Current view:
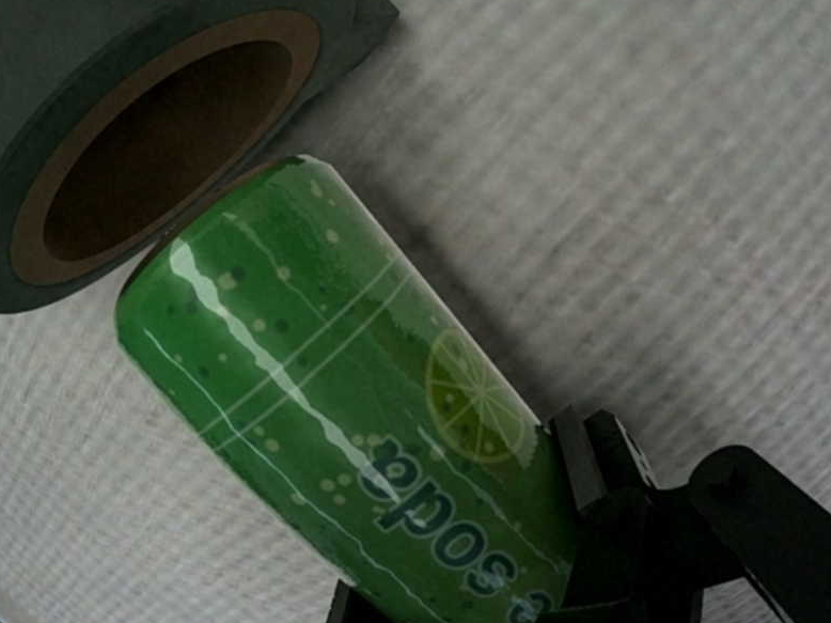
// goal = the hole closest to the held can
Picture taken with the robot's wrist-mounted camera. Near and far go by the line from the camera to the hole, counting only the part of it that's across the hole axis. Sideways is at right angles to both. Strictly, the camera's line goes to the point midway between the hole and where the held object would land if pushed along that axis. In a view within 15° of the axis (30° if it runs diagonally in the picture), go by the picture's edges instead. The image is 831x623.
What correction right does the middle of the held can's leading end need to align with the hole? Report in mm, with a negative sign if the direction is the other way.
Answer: 4.4

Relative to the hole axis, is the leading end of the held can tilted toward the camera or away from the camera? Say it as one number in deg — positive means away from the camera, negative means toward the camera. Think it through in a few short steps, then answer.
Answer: If it were straight, the held can would be seen about 78° from end-on
It's seen about 80° from end-on
Its rear end leans 80 - 78 = 2° away from the camera, so its leading end points toward the camera
Answer: -2

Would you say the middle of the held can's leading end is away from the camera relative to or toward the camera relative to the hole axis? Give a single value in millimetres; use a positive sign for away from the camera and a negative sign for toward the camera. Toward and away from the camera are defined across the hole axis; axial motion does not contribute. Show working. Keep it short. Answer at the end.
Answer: Leading end at x=204, y=232, hole at x=172, y=156
Gap along the axis ≈ 14.6 mm
Pushed straight in, it lands at x=162, y=179
Its miss has a component of 11.1 px away from the camera
Scale that way ≈ 1.58 px/mm
Offset = 11.1 / 1.58 = 7.0 mm
Answer: 7.0

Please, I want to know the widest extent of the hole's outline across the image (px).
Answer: 314

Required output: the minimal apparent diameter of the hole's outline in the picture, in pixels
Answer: 106

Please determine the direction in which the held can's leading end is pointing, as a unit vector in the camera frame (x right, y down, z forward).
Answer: [-0.62, -0.76, -0.20]

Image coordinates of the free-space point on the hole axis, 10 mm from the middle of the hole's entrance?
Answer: x=202, y=194

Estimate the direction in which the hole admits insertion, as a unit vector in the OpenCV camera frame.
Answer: [-0.64, -0.75, -0.18]
